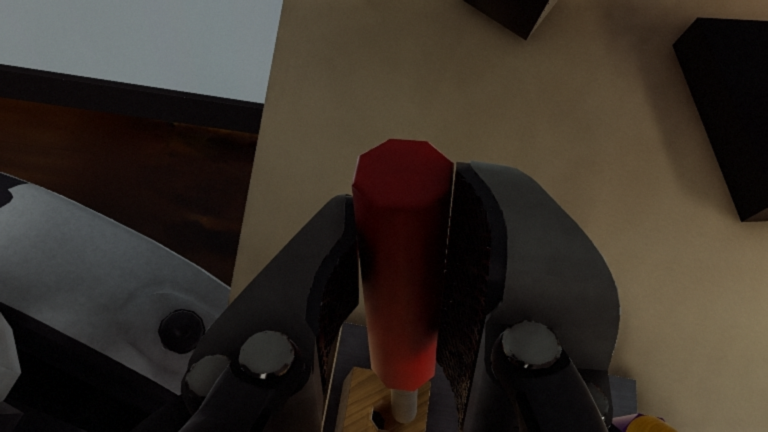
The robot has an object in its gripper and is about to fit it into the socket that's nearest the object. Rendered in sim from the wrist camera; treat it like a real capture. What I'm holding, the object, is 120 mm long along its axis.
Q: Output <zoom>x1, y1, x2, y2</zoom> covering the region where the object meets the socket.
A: <zoom>350, 322, 460, 432</zoom>
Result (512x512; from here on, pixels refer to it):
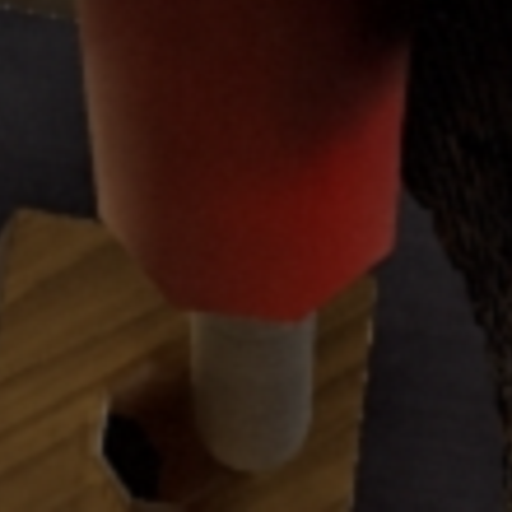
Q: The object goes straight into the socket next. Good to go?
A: Not yet. Tilt the object's rear end 11° to the right and 14° toward the bottom of the picture, pivoting on its leading end. Move the object 3.6 mm to the left. Then slide it straight in.
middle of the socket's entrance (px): (171, 433)
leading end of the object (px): (252, 417)
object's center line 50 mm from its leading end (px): (251, 110)
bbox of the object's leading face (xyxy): [195, 361, 309, 474]
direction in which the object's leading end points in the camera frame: [0.03, 0.63, 0.78]
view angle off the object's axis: 20°
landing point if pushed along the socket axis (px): (216, 436)
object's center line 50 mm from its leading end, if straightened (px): (431, 322)
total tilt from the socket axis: 18°
